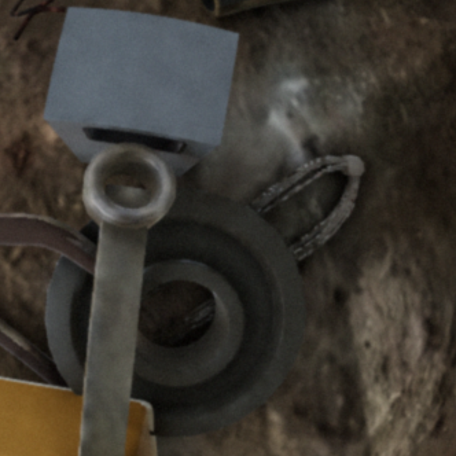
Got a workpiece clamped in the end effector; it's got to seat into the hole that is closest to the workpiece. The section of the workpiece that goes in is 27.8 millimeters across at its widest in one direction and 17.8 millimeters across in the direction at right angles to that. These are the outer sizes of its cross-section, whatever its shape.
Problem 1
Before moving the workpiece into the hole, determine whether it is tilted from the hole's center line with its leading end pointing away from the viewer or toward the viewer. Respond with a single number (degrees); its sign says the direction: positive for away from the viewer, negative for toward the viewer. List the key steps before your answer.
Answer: If it were straight, the workpiece would be seen about 80° from end-on
It's seen about 62° from end-on
Its tail end leans 80 - 62 = 18° toward the viewer, so its leading end points away from the viewer
Answer: 18

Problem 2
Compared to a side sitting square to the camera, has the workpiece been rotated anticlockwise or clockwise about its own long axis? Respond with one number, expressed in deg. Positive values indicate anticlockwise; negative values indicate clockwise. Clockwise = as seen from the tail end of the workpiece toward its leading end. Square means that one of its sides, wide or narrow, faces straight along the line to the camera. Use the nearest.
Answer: -8

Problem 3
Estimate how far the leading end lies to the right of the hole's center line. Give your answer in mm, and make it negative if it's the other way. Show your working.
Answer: Leading end at (131, 151), hole at (134, 140)
Gap along the axis ≈ 4.6 mm
Pushed straight in, it lands at (133, 138)
Its miss has a component of 1.5 px to the left
Scale that way ≈ 3.1 px/mm
Offset = 1.5 / 3.1 = 0.5 mm
Answer: -0.5

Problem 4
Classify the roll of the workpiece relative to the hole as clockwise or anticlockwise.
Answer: Clockwise
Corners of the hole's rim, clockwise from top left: (86, 127), (184, 142), (176, 153), (92, 140)
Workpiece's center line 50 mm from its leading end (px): (117, 300)
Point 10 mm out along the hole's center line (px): (129, 168)
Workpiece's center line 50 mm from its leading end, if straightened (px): (107, 296)
